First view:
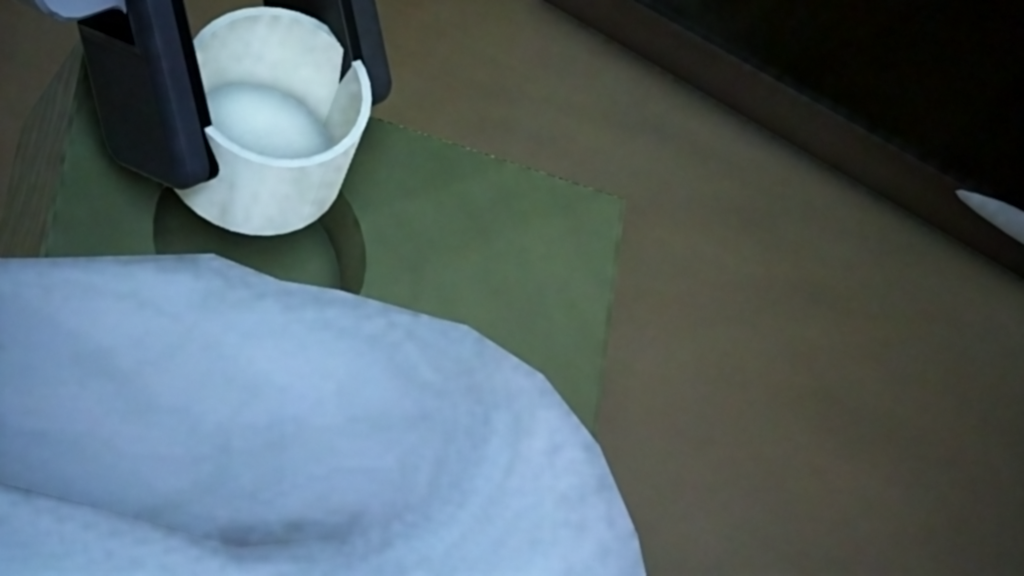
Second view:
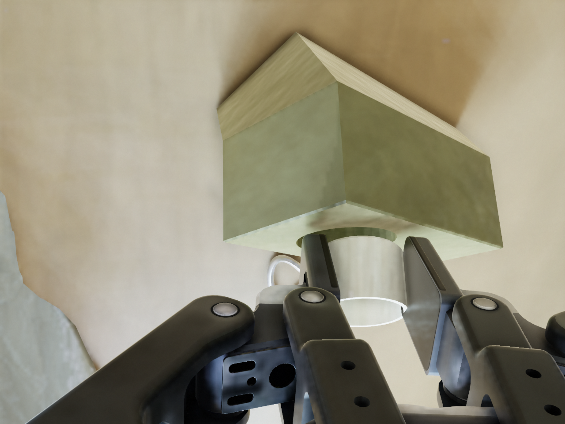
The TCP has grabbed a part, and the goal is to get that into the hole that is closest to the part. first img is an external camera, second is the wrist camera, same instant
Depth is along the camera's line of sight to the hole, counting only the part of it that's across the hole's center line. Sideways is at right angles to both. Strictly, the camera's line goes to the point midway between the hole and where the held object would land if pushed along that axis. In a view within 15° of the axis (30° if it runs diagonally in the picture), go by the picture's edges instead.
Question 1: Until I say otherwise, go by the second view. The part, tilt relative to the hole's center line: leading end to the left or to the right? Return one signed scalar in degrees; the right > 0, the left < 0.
1
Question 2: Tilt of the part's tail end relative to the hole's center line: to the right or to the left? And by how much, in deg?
Left, 1°
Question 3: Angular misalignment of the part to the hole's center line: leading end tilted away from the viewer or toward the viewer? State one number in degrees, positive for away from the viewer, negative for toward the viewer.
11
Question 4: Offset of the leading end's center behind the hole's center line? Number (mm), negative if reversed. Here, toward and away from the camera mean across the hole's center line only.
-9.7
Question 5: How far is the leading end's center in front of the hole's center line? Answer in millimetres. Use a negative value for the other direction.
9.7
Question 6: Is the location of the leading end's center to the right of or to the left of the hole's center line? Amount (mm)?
Right, 3.6 mm
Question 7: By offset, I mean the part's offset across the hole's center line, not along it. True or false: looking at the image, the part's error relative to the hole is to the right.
True
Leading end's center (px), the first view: (251, 159)
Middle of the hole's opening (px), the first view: (260, 244)
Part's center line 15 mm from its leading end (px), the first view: (272, 100)
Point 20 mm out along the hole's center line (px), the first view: (310, 187)
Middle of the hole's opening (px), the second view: (346, 240)
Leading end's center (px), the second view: (358, 253)
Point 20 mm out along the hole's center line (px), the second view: (350, 303)
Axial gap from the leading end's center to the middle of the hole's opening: 6.5 mm
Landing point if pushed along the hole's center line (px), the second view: (357, 232)
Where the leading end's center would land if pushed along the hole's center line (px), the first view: (235, 178)
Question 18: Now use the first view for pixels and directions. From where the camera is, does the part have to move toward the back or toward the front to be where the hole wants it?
front
